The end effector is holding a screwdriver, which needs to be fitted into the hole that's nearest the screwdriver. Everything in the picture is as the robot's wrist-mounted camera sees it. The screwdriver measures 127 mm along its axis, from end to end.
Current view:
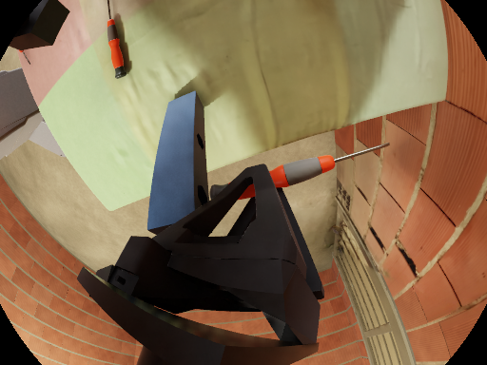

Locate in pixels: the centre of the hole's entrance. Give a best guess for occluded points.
(202, 196)
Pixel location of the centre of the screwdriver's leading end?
(213, 196)
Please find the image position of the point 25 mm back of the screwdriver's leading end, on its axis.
(245, 187)
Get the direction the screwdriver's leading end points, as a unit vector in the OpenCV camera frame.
[-0.91, 0.28, 0.31]
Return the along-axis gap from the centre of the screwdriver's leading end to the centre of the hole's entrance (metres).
0.0080
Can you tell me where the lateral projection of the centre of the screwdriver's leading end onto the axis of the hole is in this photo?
(212, 193)
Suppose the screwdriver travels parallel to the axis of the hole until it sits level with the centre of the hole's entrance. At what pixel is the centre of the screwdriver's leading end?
(203, 199)
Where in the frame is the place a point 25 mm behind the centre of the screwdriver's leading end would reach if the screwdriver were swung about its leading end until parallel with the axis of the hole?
(247, 187)
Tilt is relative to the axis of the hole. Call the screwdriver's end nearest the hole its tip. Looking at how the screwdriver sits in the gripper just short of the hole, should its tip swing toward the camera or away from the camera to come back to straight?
Its tip should swing 12° toward the camera.
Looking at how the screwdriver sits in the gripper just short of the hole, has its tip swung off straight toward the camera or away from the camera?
Its tip has swung 12° away from the camera.
